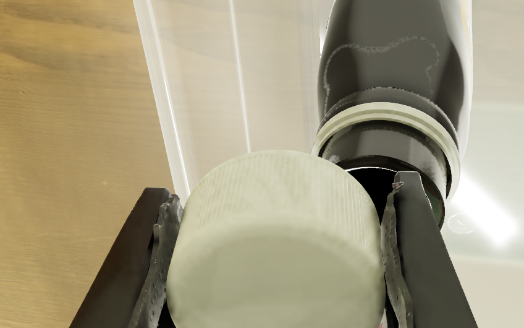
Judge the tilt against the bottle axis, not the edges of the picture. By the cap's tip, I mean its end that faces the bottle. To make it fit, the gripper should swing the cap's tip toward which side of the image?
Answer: Right

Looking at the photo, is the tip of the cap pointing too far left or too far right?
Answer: It's pointing too far left.

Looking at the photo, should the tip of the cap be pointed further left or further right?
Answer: It should be pointed further right.

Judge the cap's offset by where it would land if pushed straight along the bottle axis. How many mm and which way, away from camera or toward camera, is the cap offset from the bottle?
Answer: 9.0 mm toward the camera.

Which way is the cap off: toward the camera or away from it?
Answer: Toward the camera, 9.0 mm.

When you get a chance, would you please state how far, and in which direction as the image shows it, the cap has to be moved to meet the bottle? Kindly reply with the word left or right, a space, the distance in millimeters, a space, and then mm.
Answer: right 14.2 mm

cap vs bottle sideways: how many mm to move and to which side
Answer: 14.2 mm, right

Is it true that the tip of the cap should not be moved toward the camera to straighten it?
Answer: No

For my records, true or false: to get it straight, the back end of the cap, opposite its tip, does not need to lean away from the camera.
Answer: False

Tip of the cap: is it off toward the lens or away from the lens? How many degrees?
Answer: Away from the lens, 7°
